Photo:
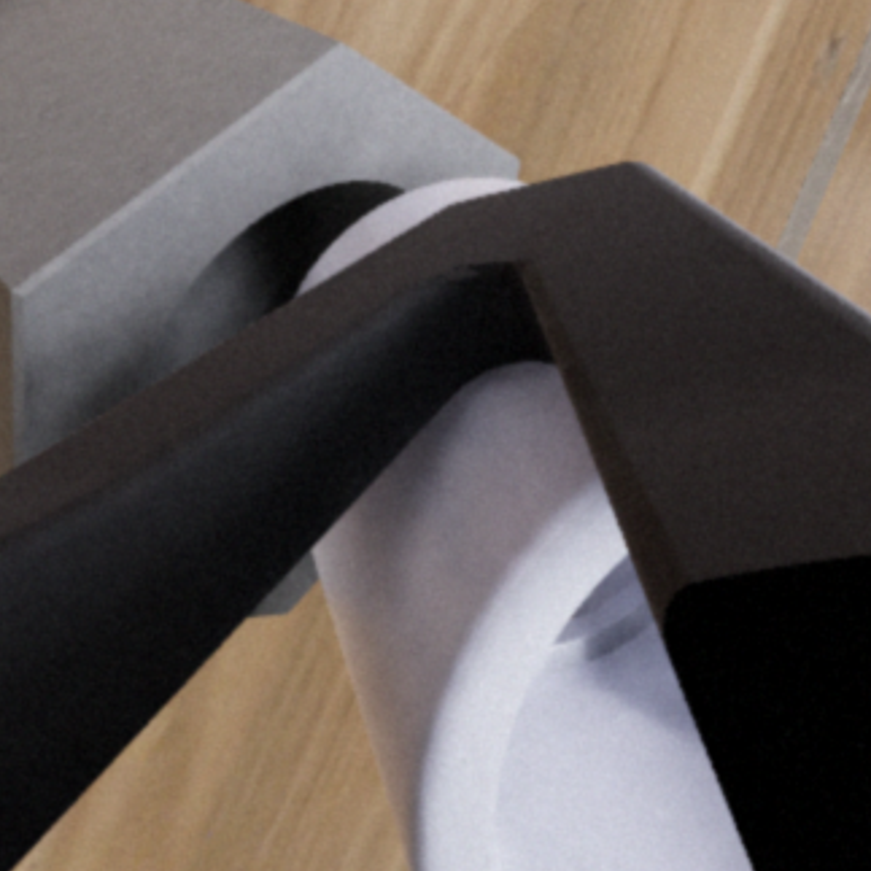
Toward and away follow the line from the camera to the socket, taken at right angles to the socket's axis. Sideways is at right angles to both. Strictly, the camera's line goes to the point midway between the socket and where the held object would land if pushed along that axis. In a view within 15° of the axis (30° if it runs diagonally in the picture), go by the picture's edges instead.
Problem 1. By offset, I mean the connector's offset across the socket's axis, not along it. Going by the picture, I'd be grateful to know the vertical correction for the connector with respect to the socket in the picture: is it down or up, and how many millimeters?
Down, 7.7 mm
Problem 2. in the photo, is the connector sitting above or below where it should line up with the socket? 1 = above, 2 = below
1
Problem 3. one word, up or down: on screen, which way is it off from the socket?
up
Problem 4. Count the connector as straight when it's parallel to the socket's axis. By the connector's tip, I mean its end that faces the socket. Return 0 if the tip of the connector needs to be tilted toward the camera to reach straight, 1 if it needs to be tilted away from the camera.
0
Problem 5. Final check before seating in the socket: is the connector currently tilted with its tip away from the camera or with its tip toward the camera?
It is tilted with its tip 28° away from the camera.
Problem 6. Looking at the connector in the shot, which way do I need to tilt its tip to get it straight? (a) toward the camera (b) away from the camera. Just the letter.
a
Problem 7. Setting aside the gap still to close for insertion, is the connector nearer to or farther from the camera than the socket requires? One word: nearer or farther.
farther
